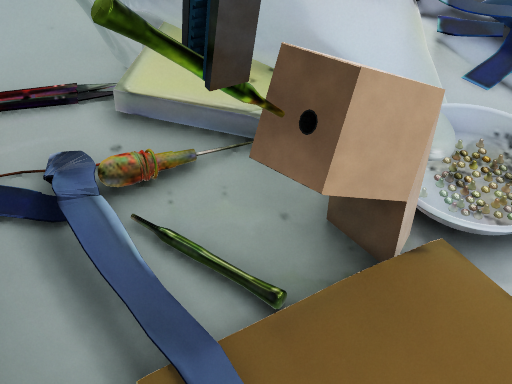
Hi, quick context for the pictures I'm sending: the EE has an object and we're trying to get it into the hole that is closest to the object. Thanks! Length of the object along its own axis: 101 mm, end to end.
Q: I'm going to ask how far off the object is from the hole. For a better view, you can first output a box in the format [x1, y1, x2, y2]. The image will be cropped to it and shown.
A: [230, 30, 360, 160]
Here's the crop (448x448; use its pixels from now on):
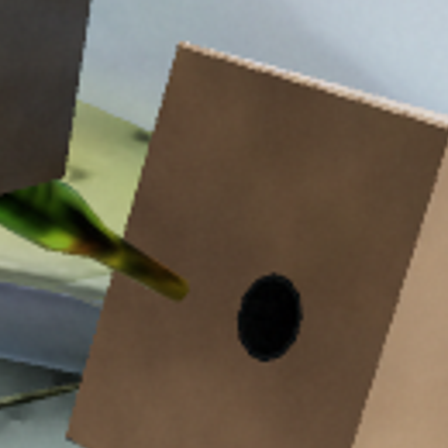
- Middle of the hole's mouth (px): (269, 317)
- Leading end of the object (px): (178, 290)
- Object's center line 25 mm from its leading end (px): (55, 217)
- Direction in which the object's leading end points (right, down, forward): [0.59, 0.25, 0.77]
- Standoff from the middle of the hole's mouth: 14 mm
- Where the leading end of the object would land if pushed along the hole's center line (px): (257, 304)
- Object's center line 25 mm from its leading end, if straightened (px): (25, 262)

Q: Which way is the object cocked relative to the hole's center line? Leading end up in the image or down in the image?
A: Down

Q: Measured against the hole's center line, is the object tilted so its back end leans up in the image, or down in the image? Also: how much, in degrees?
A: Up, 13 deg

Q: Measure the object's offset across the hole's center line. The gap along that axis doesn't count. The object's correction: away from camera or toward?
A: Toward the camera.

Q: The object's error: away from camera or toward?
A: Away from the camera.

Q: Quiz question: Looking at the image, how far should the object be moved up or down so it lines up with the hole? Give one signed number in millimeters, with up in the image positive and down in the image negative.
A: -1 mm

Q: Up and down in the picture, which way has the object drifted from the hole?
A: Up

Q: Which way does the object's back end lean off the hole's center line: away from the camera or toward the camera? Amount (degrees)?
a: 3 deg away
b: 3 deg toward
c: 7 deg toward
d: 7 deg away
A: c

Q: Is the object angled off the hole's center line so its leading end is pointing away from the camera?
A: Yes
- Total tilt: 15 deg
